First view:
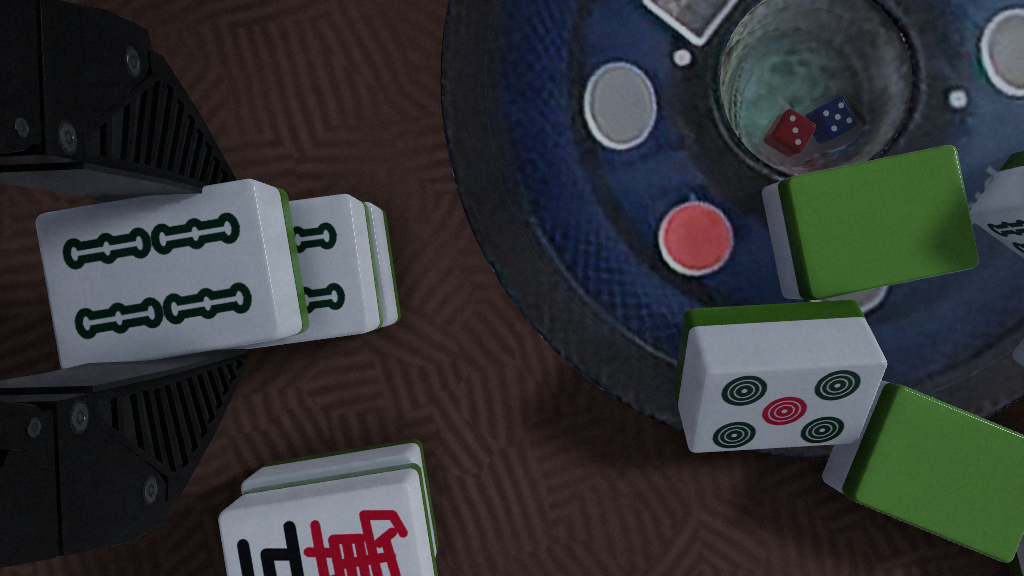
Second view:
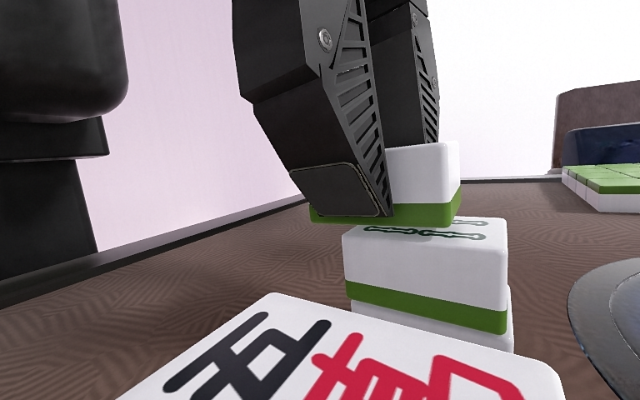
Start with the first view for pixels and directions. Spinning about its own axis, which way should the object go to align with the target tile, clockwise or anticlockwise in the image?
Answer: It should go clockwise.
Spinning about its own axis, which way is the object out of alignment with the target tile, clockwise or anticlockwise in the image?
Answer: It's out anticlockwise.
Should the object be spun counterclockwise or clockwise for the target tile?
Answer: Clockwise
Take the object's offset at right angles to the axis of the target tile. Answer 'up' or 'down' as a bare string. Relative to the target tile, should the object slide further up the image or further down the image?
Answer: up
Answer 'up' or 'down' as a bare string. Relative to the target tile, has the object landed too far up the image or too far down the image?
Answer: down
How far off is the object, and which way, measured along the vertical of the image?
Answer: 1 mm toward the bottom
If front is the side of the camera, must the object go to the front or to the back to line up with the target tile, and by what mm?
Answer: To the front, 14 mm.
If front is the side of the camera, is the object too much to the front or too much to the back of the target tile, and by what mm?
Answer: Too much to the back, 14 mm.
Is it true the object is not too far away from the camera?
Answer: No
